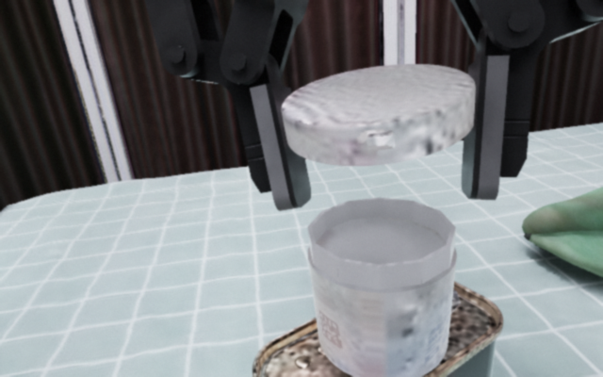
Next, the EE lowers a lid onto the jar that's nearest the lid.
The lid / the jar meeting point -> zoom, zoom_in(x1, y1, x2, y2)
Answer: zoom_in(250, 20, 570, 340)
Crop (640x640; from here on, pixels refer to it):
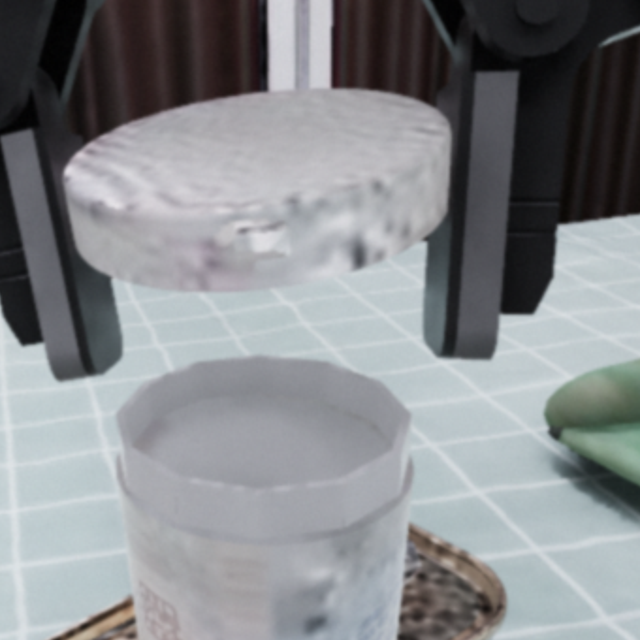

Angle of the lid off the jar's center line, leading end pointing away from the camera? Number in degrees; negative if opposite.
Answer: 7

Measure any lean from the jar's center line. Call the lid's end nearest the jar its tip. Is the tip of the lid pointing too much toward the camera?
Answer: No
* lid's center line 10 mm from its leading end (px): (247, 145)
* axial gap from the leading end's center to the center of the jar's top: 0.0357 m
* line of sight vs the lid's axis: 69 degrees
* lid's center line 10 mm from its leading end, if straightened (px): (252, 143)

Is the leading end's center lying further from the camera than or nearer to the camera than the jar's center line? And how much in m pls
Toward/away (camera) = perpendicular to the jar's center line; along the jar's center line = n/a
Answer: nearer, 0.0025 m

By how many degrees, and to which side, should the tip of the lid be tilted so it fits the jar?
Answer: 4° to the left

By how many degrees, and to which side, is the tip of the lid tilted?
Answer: 4° to the right
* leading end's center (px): (253, 210)
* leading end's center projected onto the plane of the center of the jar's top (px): (258, 420)
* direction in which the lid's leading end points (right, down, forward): [0.17, 0.87, 0.47]
